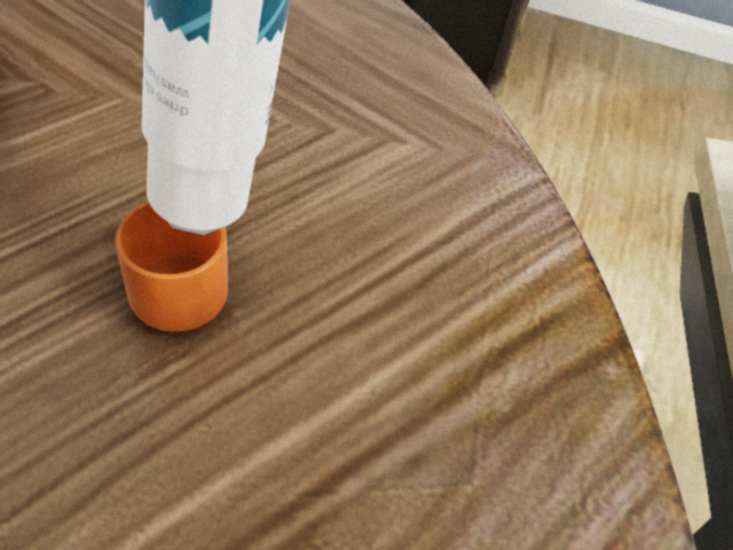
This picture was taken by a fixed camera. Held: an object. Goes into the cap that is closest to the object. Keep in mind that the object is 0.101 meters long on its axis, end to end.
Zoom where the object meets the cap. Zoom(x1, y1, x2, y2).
zoom(50, 0, 450, 400)
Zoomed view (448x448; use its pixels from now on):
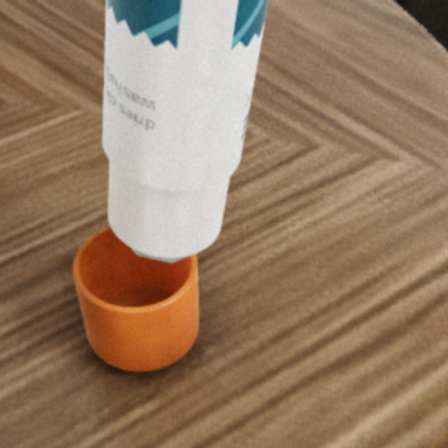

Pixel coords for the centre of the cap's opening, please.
(135,263)

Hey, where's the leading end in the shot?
(164,230)

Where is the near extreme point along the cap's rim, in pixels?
(139,307)

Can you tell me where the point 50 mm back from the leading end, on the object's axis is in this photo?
(185,22)

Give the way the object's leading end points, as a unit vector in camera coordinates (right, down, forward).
[-0.23, 0.64, 0.73]

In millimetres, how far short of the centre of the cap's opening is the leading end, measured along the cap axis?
8 mm

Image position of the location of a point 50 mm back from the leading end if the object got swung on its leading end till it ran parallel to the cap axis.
(147,26)

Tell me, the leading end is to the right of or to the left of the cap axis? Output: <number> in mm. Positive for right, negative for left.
7

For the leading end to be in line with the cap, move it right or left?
left

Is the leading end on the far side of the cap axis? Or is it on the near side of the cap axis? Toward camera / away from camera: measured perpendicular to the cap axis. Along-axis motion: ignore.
far side

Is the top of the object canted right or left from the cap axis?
right

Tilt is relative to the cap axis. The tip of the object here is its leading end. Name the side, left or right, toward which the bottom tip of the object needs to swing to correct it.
right

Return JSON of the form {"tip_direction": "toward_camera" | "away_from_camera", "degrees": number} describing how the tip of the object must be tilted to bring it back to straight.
{"tip_direction": "away_from_camera", "degrees": 2}

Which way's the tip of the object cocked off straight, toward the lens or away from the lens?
Toward

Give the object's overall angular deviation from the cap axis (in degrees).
8 deg
